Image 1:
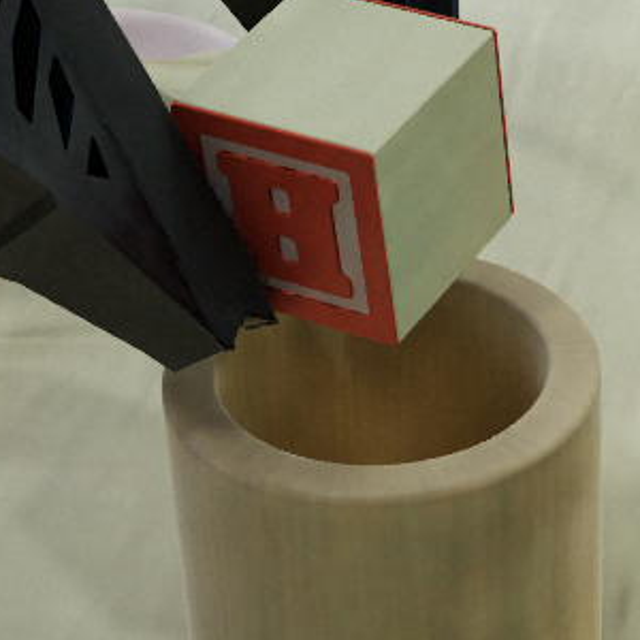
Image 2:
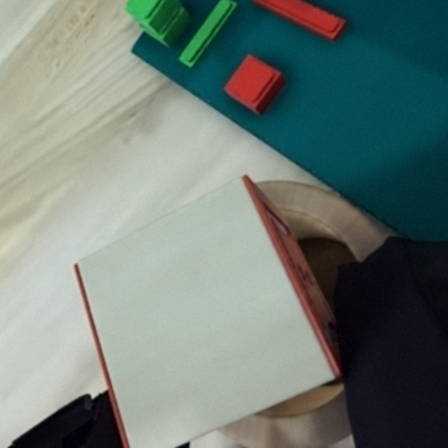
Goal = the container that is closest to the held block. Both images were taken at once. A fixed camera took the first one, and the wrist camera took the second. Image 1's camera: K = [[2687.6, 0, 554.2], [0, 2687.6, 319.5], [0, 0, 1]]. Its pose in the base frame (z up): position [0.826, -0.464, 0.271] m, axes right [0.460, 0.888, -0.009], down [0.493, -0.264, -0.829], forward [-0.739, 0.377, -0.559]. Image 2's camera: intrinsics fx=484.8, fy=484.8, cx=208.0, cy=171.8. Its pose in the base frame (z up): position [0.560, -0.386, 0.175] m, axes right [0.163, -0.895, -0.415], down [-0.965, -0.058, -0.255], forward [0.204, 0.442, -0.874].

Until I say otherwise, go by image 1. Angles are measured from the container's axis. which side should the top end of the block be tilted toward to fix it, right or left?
right
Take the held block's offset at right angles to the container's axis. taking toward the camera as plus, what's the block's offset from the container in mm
-1.2 mm
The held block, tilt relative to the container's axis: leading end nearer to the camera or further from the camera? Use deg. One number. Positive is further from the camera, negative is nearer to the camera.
+4.1
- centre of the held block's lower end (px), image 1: (361, 252)
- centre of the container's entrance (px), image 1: (381, 362)
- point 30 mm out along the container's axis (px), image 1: (371, 167)
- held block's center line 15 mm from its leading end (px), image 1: (347, 157)
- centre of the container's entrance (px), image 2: (267, 306)
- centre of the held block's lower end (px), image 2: (245, 316)
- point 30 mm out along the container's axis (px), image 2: (212, 304)
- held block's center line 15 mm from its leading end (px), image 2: (221, 314)
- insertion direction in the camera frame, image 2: [0.41, 0.25, 0.87]
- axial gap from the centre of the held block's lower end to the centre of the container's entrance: 16.7 mm
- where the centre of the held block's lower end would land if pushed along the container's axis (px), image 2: (271, 316)
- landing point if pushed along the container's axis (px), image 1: (367, 358)
